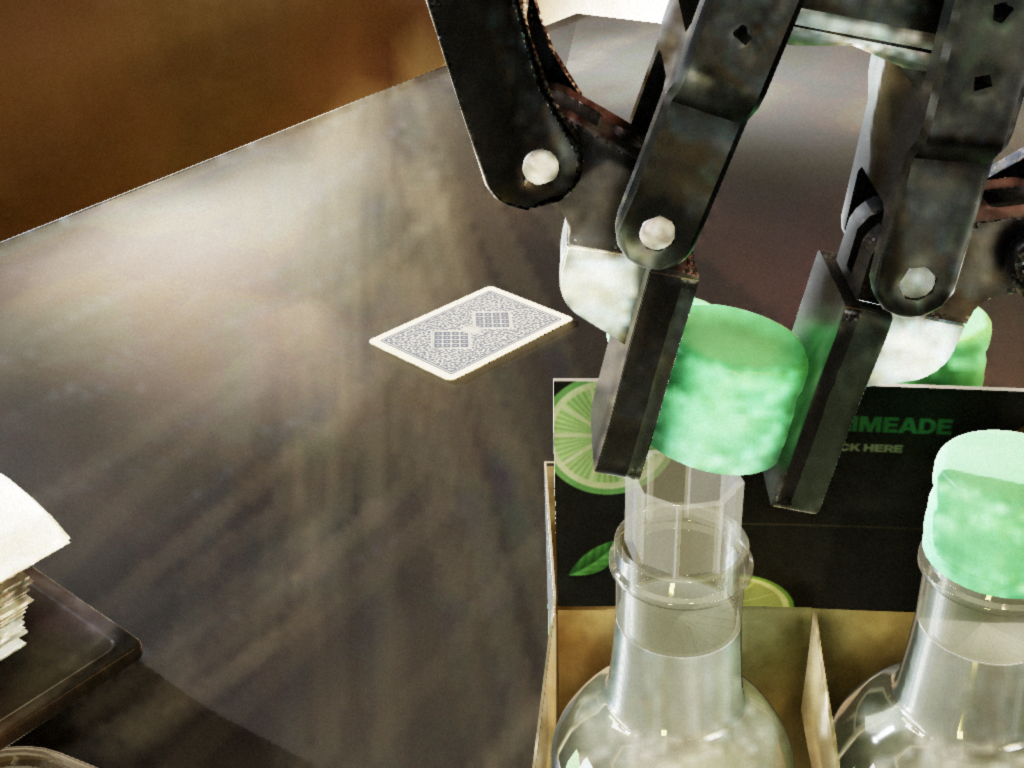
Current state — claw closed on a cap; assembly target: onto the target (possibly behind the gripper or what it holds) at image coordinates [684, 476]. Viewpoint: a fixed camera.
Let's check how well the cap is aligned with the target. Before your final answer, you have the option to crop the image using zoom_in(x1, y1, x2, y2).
zoom_in(590, 340, 860, 610)
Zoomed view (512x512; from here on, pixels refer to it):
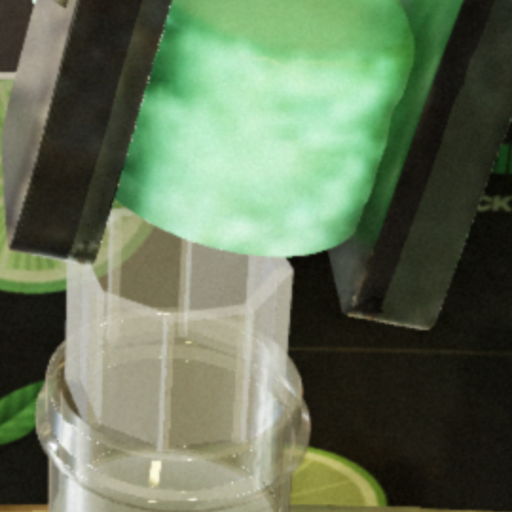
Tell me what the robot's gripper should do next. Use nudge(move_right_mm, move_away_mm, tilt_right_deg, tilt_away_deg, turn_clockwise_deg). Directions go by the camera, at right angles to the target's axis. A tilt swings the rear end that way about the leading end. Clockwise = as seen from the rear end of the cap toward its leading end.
nudge(-3.5, 1.3, -12, -2, 0)
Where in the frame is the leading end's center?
(223, 177)
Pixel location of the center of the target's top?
(179, 259)
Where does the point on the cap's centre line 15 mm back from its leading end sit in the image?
(266, 29)
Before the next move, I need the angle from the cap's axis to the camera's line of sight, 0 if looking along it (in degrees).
61°
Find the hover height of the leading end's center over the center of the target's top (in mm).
10 mm
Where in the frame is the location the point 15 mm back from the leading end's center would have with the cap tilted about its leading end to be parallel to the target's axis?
(231, 27)
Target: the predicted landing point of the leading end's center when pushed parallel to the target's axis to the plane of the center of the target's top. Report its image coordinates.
(217, 269)
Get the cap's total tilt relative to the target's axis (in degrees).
12°
